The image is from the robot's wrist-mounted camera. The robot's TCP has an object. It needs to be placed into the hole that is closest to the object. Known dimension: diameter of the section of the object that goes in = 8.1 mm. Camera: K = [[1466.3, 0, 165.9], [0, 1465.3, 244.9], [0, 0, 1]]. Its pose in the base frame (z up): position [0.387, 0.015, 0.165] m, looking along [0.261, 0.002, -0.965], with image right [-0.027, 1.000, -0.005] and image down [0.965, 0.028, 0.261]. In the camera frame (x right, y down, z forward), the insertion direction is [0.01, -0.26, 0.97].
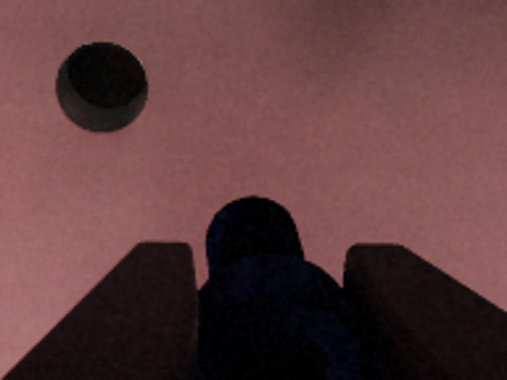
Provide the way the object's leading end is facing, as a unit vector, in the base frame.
[-0.08, -0.02, -1.00]
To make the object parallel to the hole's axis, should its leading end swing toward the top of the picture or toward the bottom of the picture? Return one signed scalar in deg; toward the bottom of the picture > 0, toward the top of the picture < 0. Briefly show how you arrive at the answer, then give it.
Leading end at [251, 238]
20 mm back along its center line: [268, 328]
If it were straight, that would be at [265, 307]
The difference has a component of 21.7 px toward the bottom of the picture
At about 12.77 px/mm, that's 21.7 / 12.77 = 1.7 mm
Its rear end leans asin(1.7 / 20) = 5° that way, so its leading end points toward the top of the picture
Answer: 5
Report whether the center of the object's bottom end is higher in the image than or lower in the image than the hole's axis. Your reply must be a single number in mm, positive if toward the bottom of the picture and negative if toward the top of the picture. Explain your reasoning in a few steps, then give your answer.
Leading end at [251, 238], hole at [102, 87]
Gap along the axis ≈ 21.0 mm
Pushed straight in, it lands at [240, 185]
Its miss has a component of 97.4 px toward the bottom of the picture
Scale that way ≈ 9.79 px/mm
Offset = 97.4 / 9.79 = 9.9 mm
Answer: 9.9
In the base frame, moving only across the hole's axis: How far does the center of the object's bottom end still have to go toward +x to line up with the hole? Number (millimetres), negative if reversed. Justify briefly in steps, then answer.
Move to the right ≈ -13.9 mm, along [-0.03, 1.00, 0.00]
Move toward the bottom of the picture ≈ -10.0 mm, along [1.00, 0.03, 0.00]
x: -13.9 × -0.03 + -10.0 × 1.0 = -9.6 mm
Answer: -9.6
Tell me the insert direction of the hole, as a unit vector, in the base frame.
[0.00, 0.00, -1.00]
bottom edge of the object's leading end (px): [250, 281]
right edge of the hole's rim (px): [147, 87]
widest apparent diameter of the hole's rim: 91 px
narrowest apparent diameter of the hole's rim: 89 px
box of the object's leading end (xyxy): [204, 193, 298, 281]
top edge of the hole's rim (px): [101, 41]
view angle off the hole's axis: 9°
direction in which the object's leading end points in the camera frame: [-0.01, -0.34, 0.94]
